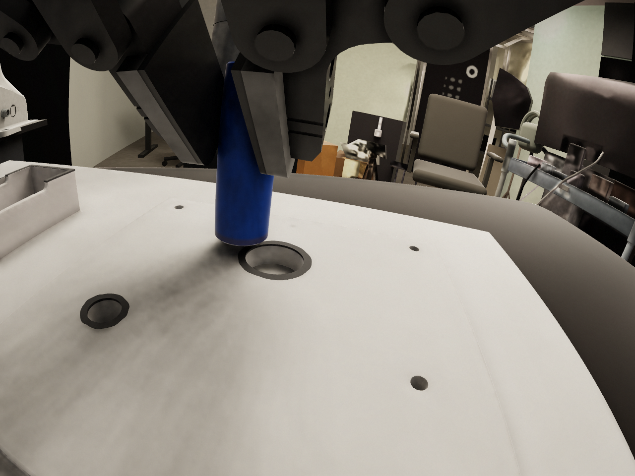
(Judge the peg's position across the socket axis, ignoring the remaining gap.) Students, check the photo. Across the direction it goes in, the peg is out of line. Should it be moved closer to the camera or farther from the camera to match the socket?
Closer
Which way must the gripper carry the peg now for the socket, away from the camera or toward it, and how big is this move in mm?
Toward the camera, 6.5 mm.
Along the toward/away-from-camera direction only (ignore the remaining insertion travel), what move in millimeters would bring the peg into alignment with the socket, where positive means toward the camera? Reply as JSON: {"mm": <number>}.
{"mm": 6.5}
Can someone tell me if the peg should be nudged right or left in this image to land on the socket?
It should be nudged right.
